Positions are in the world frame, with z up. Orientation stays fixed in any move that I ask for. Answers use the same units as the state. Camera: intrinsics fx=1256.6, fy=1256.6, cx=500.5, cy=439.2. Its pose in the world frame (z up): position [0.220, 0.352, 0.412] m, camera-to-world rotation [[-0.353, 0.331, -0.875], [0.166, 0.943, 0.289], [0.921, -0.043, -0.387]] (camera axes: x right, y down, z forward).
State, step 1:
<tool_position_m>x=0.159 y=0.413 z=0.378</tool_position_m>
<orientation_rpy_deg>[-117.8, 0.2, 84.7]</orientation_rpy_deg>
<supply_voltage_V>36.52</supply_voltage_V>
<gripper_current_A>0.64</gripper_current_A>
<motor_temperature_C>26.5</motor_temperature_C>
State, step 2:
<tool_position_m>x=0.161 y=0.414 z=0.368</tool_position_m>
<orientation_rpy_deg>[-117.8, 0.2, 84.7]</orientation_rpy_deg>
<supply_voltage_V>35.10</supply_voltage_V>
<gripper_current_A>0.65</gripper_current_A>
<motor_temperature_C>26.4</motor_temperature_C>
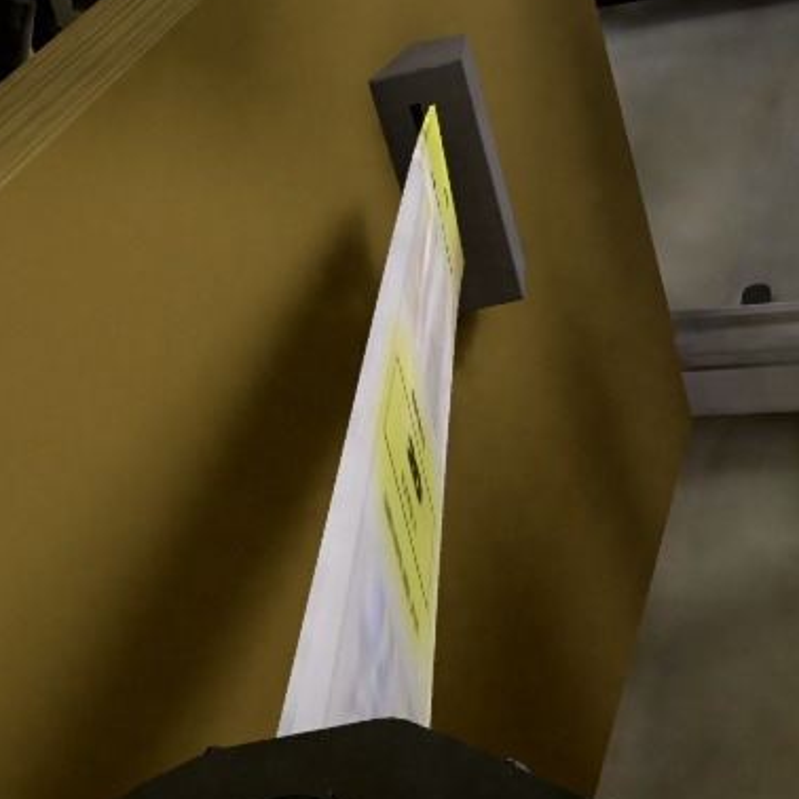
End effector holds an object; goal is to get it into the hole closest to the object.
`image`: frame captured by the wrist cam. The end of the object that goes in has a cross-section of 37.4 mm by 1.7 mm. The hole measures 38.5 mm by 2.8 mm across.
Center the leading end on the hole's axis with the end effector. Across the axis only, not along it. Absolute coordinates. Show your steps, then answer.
Now at x=0.161 y=0.414 z=0.368
Move by x=0.000 y=0.005 z=-0.005
x: 0.161 + 0.000 = 0.161
y: 0.414 + 0.005 = 0.419
z: 0.368 - 0.005 = 0.363
=> x=0.161 y=0.419 z=0.363
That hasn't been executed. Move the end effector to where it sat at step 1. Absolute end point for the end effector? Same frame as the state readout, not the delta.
x=0.159 y=0.413 z=0.378
